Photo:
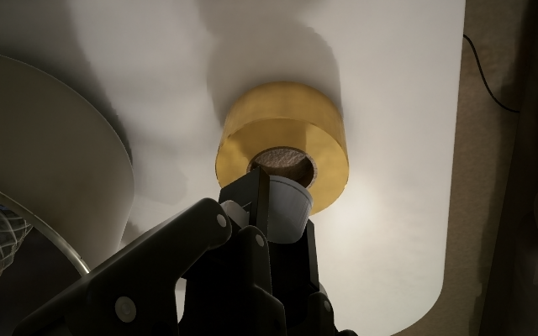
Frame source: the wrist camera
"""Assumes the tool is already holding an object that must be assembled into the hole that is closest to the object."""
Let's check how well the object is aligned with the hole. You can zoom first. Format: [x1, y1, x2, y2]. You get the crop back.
[250, 140, 370, 260]
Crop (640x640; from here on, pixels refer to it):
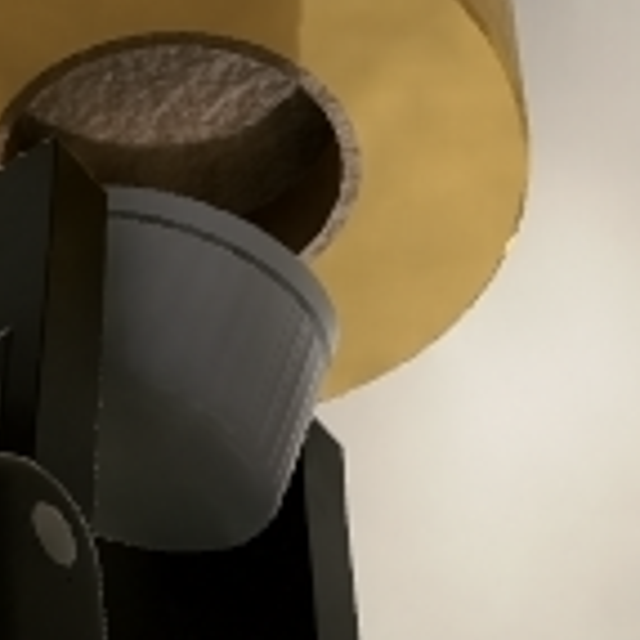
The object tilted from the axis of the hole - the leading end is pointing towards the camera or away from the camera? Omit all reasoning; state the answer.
Towards
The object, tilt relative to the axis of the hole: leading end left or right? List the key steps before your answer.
Leading end at (168, 295)
10 mm back along its center line: (127, 394)
If it were straight, that would be at (163, 382)
The difference has a component of 35.1 px left
At about 12.7 px/mm, that's 35.1 / 12.7 = 2.8 mm
Its back end leans asin(2.8 / 10) = 16° that way, so its leading end points right
Answer: Right
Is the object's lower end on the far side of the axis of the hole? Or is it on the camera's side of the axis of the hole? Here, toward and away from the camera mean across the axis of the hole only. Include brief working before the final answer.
Leading end at (168, 295), hole at (169, 178)
Gap along the axis ≈ 16.0 mm
Pushed straight in, it lands at (175, 170)
Its miss has a component of 8.1 px towards the camera
Scale that way ≈ 8.81 px/mm
Offset = 8.1 / 8.81 = 0.9 mm
Answer: Camera's side
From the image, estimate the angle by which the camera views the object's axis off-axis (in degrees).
57°
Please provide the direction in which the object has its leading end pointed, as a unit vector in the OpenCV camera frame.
[0.34, -0.74, 0.58]
